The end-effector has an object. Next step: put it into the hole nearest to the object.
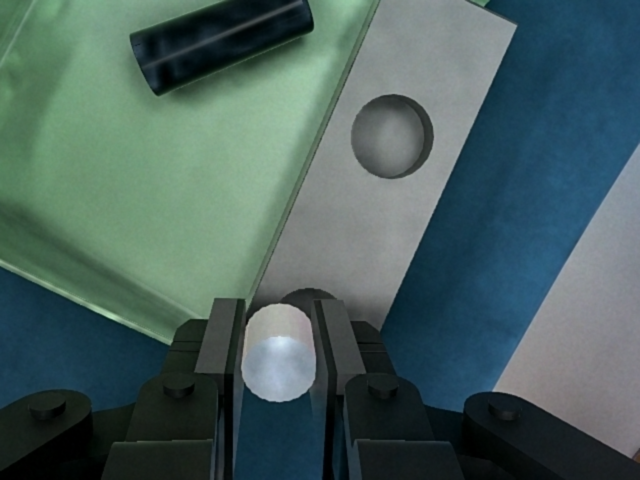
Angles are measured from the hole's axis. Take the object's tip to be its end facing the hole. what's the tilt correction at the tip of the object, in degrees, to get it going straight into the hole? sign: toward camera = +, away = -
-10°
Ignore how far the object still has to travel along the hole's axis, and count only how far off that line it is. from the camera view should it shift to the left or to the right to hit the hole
to the right
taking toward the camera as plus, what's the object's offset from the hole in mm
+1 mm
